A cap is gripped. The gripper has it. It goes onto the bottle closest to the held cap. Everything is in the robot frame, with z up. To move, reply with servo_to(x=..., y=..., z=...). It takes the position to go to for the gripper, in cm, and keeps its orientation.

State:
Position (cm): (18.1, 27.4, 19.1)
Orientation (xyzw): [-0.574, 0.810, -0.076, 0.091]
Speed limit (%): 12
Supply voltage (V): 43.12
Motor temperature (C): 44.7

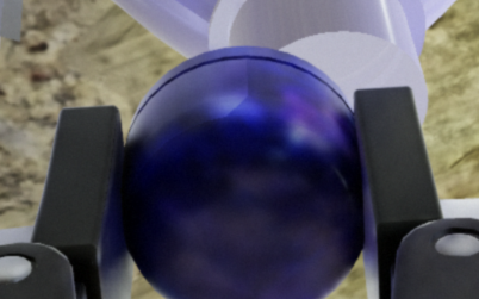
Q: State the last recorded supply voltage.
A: 43.12 V
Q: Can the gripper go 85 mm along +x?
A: servo_to(x=26.6, y=27.4, z=19.1)
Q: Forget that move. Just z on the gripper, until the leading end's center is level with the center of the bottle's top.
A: servo_to(x=18.1, y=27.4, z=18.2)
